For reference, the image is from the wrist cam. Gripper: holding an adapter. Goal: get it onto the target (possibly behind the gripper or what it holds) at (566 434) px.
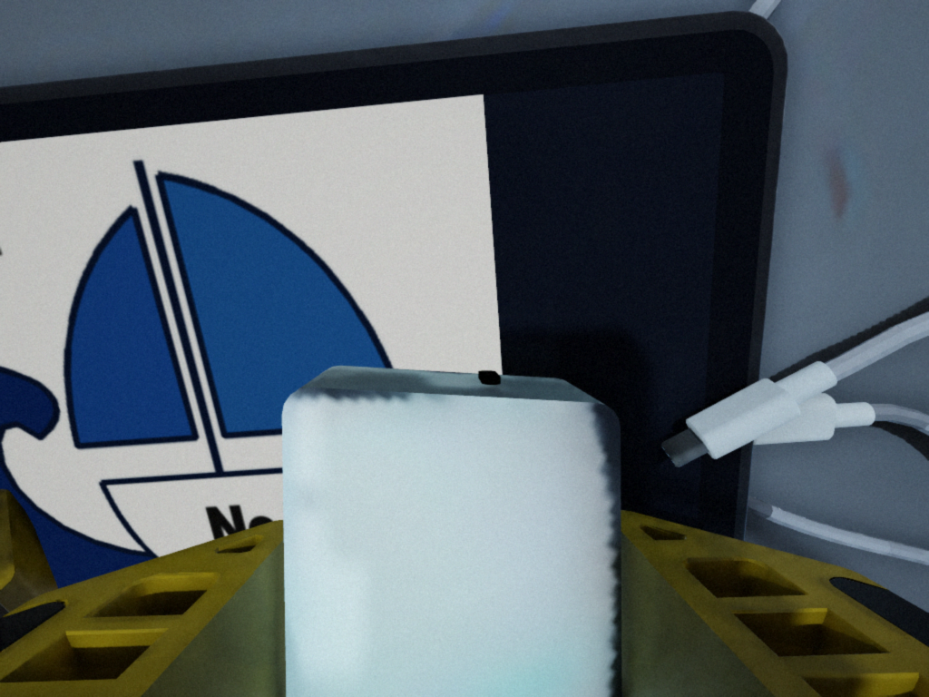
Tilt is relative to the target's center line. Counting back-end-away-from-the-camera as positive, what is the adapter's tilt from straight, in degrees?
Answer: -11 degrees

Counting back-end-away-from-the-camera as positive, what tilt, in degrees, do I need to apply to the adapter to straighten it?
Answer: 11 degrees

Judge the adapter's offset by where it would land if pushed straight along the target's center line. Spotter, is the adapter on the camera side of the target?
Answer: No

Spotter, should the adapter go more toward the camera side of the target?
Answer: Yes

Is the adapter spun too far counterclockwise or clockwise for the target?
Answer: Clockwise

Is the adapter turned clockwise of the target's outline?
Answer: Yes.

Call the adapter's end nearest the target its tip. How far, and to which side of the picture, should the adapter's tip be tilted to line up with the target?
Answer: 6° to the right

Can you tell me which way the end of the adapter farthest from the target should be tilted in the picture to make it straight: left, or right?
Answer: Left

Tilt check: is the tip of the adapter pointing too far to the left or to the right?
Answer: left

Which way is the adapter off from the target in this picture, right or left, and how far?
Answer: Left, 26 mm

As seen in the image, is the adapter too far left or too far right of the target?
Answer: Too far left
